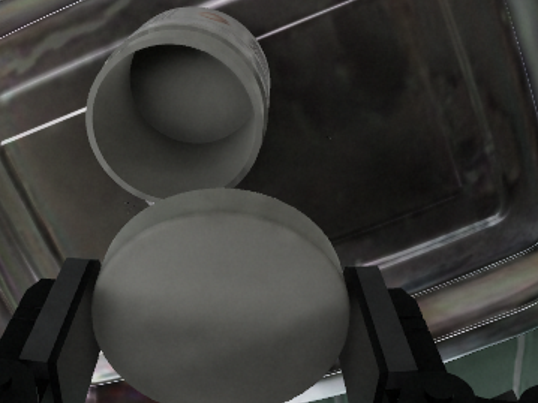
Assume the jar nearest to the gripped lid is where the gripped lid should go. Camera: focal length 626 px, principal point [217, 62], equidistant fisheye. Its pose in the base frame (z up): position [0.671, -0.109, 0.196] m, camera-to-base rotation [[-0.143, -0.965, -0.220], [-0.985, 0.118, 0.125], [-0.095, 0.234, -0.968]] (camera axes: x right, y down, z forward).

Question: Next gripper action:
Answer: Tilt the gripped lid's rear end 3.8 deg to the left, pivoting on its leading end. Shift the gripped lid 22.1 mm to the left and 22.1 mm nearer to the camera. Then guide it straight on.

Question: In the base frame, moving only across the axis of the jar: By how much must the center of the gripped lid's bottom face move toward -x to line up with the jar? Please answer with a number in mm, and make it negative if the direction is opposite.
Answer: -29.0

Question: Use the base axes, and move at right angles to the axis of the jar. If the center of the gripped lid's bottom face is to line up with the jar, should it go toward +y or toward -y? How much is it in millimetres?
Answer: 11.6 mm +y

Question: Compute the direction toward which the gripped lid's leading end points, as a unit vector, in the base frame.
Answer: [0.01, 0.07, -1.00]

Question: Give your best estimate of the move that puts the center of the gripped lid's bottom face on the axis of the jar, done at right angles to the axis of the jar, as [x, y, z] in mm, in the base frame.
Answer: [29.0, 11.6, 0.0]
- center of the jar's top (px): [172, 125]
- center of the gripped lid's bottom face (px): [221, 296]
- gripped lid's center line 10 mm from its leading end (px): [220, 323]
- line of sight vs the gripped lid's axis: 35.1 deg
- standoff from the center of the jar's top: 34.6 mm
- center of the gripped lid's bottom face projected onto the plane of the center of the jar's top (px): [232, 222]
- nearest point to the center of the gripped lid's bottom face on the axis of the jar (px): [144, 181]
